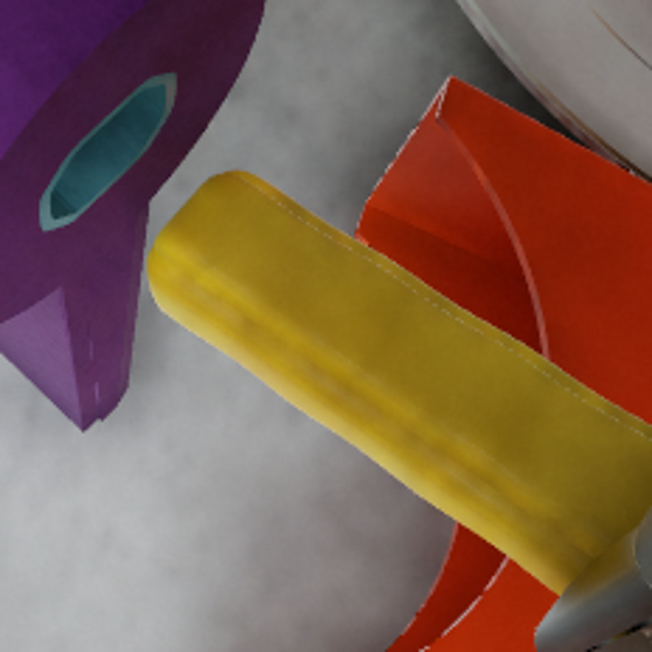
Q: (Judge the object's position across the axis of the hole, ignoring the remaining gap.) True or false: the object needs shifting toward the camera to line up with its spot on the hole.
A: True
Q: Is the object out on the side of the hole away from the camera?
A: Yes
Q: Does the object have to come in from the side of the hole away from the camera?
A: Yes
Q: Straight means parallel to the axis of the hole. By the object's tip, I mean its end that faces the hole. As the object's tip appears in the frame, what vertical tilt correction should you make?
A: Tip tilted up
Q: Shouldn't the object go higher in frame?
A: Yes
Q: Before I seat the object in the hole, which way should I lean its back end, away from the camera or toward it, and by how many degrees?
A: Away from the camera, by 7 degrees.
